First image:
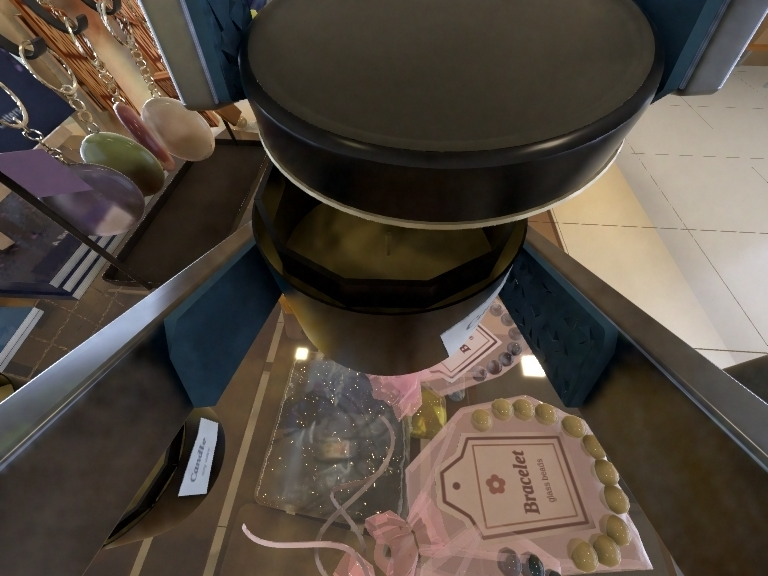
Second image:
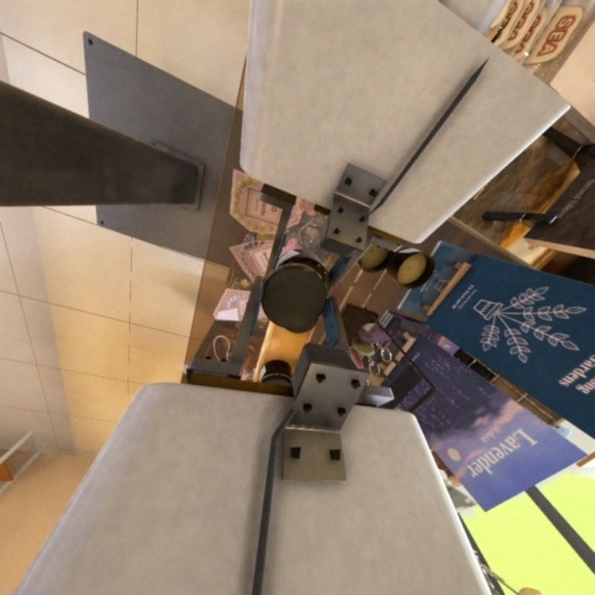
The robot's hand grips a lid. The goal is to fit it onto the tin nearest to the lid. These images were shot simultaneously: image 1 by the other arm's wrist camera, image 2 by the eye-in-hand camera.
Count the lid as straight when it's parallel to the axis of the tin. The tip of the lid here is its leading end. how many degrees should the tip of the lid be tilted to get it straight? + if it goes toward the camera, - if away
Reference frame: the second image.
+4.7°
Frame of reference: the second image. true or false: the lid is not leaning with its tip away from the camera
false
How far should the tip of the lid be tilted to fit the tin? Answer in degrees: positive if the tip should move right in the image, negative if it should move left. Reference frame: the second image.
+5.3°
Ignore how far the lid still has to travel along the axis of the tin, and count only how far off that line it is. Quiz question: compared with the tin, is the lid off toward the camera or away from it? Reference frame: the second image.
Away from it
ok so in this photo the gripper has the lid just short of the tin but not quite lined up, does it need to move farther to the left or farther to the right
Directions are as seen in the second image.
farther to the right
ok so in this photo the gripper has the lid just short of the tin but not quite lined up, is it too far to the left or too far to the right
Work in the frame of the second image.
too far to the left
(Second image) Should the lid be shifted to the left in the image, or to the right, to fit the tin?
It should be shifted to the right.
